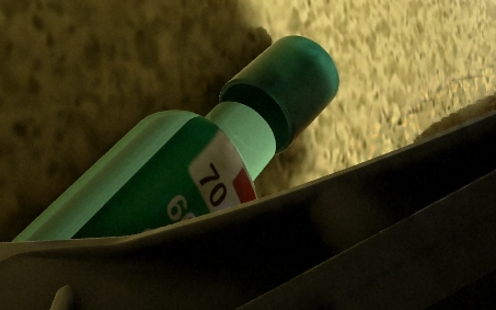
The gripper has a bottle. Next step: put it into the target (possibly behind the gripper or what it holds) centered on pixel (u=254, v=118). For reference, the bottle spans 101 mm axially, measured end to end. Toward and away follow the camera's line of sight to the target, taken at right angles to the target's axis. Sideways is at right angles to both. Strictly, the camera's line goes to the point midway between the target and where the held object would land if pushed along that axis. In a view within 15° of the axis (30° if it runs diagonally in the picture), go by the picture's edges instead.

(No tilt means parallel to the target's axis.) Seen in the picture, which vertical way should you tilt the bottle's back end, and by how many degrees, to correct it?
Up, 3°
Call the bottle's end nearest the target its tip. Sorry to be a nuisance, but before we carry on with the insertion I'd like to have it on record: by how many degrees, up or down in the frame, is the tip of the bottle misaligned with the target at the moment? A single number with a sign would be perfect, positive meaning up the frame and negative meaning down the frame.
+3°
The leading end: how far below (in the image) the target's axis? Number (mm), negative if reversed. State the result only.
1
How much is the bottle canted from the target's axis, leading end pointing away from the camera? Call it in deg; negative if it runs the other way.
1
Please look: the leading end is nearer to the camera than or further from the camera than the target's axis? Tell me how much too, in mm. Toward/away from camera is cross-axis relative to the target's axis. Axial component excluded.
Further, 2 mm
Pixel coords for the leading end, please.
(242, 133)
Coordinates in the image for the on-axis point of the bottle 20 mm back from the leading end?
(198, 182)
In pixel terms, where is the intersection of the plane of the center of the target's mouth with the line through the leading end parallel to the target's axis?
(252, 123)
